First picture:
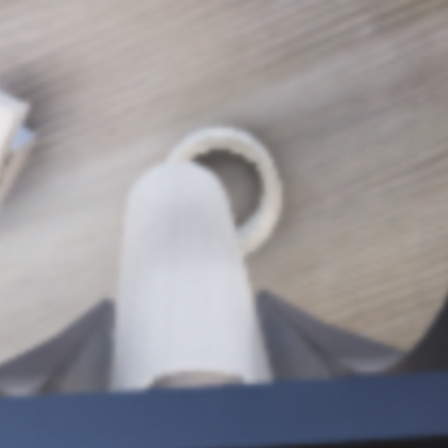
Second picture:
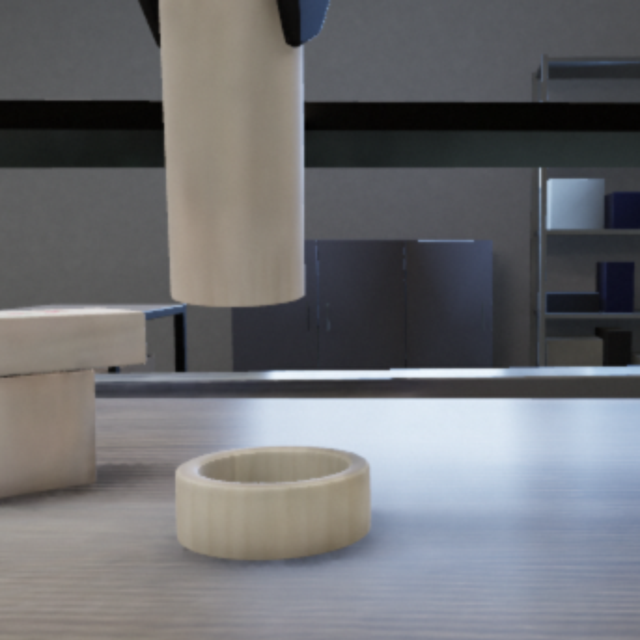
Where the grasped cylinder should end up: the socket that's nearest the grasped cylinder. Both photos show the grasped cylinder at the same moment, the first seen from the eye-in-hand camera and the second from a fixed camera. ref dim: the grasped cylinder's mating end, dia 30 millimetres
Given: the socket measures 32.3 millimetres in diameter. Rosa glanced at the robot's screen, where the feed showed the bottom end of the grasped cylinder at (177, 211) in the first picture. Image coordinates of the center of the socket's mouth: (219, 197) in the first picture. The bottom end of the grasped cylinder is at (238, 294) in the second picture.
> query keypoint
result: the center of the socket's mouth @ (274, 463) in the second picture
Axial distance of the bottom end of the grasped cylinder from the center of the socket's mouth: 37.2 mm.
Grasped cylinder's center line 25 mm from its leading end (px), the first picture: (180, 254)
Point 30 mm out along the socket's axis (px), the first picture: (221, 225)
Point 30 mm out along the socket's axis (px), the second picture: (272, 329)
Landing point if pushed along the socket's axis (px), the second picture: (241, 453)
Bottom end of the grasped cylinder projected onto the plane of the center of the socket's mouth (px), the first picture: (182, 178)

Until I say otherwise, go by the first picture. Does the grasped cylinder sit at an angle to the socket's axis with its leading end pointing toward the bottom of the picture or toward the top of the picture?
Up

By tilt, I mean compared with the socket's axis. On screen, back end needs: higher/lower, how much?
Higher, 7.3°

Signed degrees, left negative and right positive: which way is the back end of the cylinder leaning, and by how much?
+4.2°

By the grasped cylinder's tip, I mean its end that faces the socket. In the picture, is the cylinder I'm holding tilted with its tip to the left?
Yes

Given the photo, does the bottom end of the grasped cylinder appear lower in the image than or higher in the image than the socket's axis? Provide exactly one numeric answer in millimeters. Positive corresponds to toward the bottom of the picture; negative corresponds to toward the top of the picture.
-6.2

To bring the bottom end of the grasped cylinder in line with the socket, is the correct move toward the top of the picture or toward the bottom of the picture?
Down
